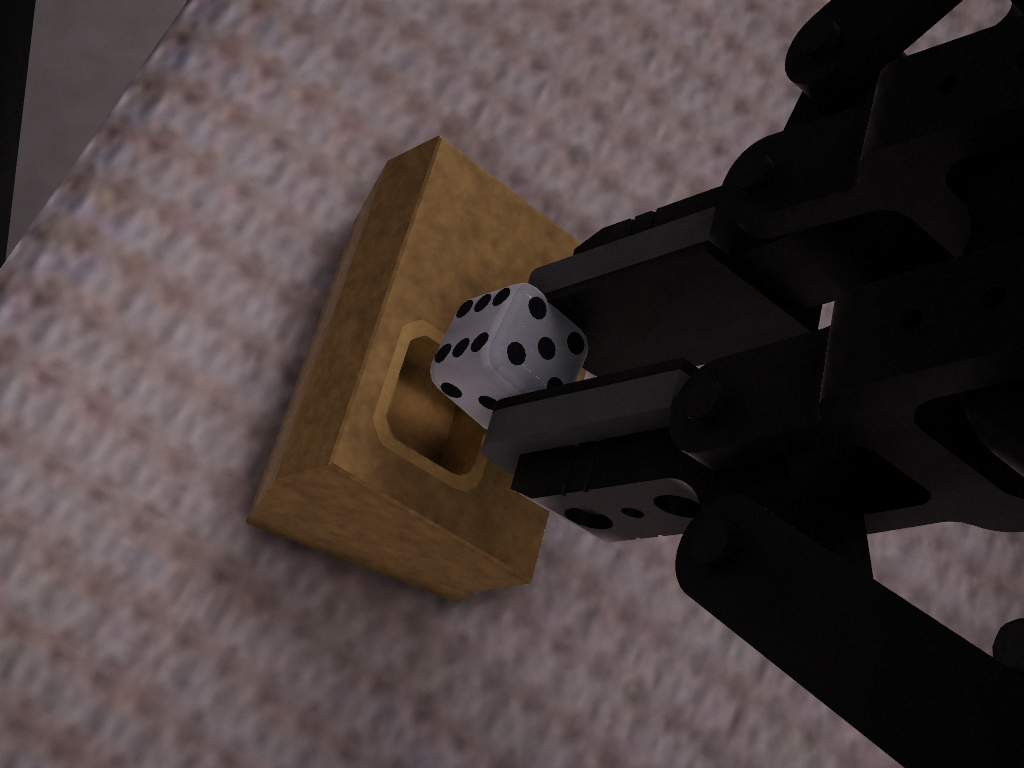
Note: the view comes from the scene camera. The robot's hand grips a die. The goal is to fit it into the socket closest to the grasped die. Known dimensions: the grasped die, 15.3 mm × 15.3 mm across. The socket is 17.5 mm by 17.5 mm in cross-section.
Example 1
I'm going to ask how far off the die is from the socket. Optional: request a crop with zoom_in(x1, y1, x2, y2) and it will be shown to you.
zoom_in(240, 130, 620, 510)
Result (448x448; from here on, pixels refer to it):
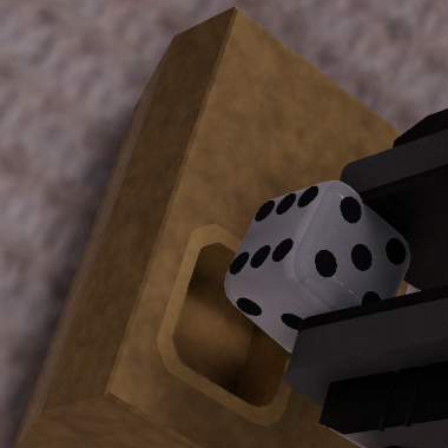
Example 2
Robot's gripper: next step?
Turn the die 8 degrees counterclockwise, as seen from its back end. Shift the die 4 mm toward the bottom of the picture and 4 mm to the far side. Then guide it straight in.
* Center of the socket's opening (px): [238, 325]
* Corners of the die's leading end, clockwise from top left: [257, 197], [339, 270], [295, 366], [209, 293]
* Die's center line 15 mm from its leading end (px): [360, 257]
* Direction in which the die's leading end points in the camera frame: [-0.65, 0.17, 0.74]
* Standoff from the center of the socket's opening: 14 mm
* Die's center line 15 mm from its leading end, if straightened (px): [361, 255]
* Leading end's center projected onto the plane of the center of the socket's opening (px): [205, 303]
